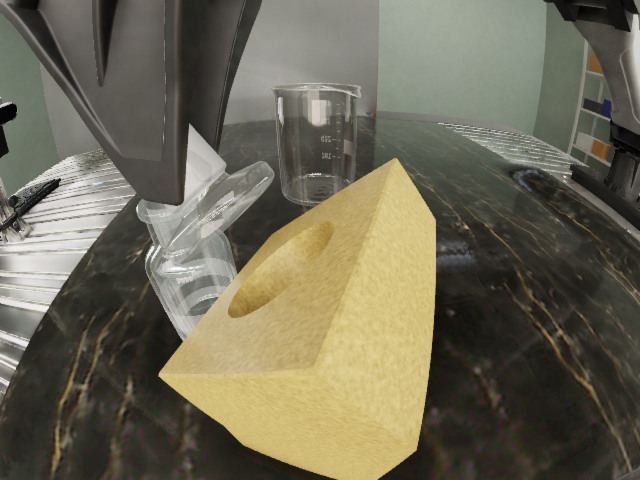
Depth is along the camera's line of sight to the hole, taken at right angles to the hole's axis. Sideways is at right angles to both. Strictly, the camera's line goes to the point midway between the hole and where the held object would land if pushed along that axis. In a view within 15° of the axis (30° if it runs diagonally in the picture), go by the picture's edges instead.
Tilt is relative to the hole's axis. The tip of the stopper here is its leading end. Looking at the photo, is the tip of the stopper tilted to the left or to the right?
To the right.
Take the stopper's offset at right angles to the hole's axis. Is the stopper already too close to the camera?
No
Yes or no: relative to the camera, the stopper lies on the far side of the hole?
Yes
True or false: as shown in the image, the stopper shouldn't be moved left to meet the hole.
True
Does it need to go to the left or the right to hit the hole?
right
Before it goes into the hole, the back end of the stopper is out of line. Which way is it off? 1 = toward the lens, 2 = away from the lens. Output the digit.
1
